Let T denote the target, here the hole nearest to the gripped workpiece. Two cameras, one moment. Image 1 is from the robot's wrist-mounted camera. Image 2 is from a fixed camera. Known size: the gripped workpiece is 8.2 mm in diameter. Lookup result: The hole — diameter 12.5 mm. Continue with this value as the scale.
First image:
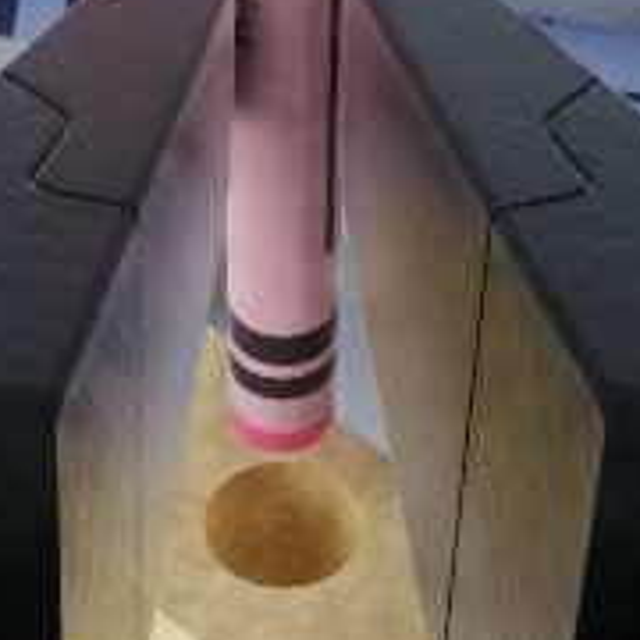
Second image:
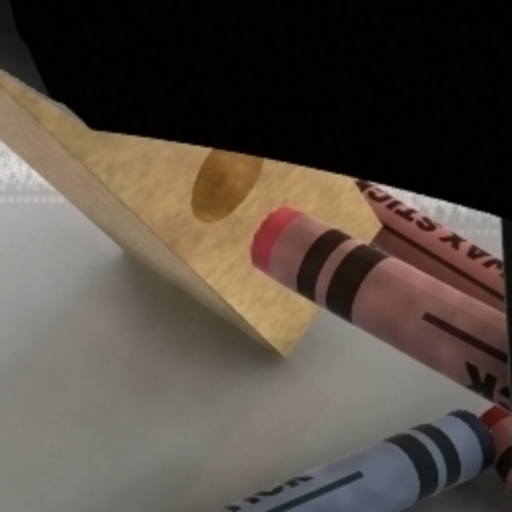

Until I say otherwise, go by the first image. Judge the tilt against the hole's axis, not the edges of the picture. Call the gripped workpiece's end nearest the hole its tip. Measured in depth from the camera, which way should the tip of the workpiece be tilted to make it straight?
Toward the camera

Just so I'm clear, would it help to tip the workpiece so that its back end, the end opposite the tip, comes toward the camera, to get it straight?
No

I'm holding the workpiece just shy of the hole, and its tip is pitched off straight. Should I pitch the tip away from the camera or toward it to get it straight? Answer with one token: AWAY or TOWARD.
TOWARD

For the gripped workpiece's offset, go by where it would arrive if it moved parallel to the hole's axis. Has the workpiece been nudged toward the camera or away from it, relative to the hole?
Away from it
